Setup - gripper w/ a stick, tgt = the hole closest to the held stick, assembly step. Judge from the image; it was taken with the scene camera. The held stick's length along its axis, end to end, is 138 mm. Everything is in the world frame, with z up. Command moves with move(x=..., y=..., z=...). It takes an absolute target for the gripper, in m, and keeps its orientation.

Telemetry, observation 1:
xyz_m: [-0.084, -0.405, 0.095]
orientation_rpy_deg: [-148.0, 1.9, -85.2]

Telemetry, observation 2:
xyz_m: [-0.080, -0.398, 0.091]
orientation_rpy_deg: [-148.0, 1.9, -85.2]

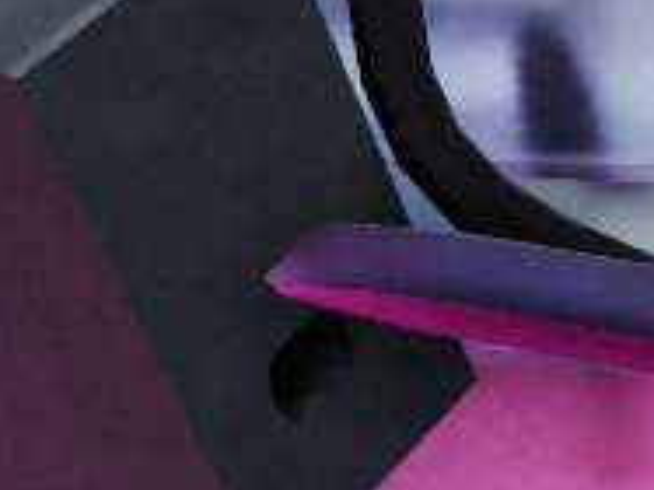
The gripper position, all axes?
[-0.080, -0.398, 0.091]
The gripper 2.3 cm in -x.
move(x=-0.103, y=-0.398, z=0.091)
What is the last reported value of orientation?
[-148.0, 1.9, -85.2]
